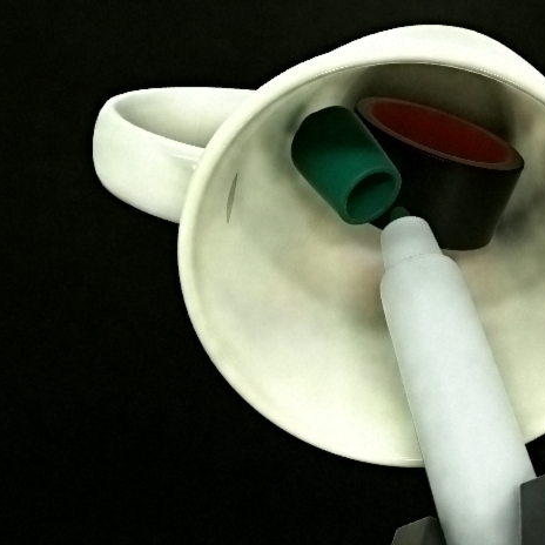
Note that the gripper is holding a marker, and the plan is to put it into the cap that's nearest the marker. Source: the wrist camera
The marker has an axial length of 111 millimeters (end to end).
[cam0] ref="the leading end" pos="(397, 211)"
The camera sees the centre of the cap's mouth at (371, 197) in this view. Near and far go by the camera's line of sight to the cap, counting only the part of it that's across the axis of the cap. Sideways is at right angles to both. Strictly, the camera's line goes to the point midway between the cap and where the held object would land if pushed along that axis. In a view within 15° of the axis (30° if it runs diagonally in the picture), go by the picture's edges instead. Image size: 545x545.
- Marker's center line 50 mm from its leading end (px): (455, 397)
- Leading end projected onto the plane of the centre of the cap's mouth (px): (390, 201)
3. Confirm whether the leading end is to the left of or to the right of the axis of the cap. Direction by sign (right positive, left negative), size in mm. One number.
3
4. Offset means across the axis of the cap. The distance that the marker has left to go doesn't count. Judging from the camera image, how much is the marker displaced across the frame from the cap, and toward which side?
3 mm toward the right
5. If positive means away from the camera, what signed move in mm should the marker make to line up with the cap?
-6 mm
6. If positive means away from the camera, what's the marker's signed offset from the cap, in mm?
+6 mm
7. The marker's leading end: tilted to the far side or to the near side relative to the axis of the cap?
Far side
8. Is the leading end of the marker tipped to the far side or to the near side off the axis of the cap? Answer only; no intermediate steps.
Far side
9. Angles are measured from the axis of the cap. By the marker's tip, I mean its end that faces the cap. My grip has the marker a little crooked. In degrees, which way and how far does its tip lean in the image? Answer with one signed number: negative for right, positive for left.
-15°
